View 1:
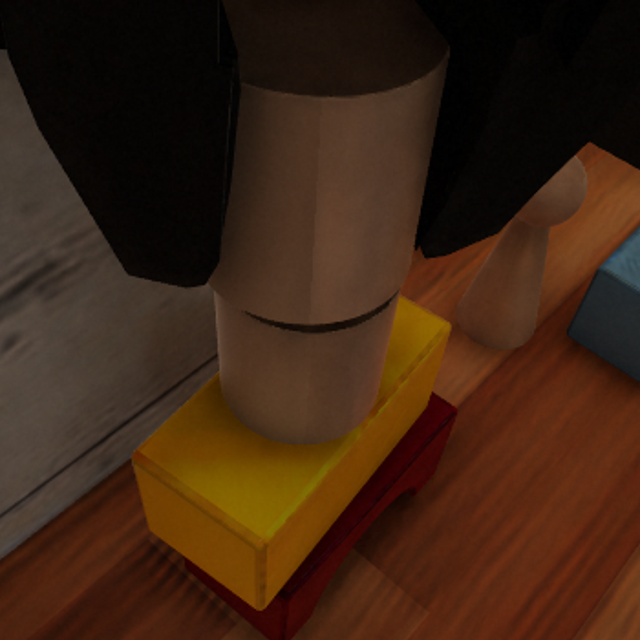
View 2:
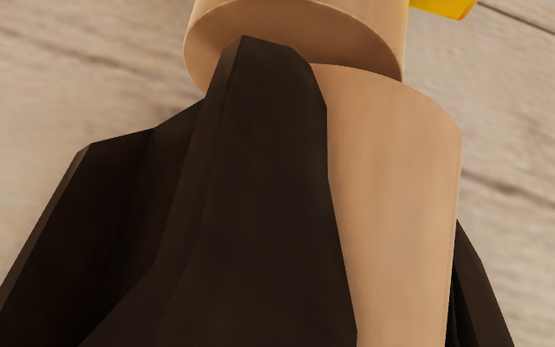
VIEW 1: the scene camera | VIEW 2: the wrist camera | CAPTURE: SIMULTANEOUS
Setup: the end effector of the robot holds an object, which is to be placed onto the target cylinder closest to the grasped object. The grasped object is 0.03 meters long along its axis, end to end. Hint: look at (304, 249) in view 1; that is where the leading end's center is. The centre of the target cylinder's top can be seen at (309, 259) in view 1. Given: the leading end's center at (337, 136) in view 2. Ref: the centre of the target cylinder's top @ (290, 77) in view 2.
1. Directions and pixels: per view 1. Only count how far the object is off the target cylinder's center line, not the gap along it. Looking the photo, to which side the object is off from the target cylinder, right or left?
Left

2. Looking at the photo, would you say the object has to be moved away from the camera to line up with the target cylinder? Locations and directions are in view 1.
Yes

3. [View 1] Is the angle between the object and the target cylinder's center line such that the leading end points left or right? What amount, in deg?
right, 1°

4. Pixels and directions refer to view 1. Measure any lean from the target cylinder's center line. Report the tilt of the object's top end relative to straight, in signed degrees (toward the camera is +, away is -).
-3°

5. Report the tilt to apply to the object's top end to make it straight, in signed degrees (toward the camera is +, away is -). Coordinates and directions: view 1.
+3°
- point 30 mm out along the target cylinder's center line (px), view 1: (324, 74)
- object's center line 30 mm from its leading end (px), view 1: (313, 24)
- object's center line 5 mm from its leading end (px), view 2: (329, 173)
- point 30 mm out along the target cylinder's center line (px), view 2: (243, 302)
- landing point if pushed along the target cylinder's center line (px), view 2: (346, 76)
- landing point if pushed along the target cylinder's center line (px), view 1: (300, 294)

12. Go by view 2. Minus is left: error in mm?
7 mm

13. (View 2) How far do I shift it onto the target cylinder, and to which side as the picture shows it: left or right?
7 mm to the left
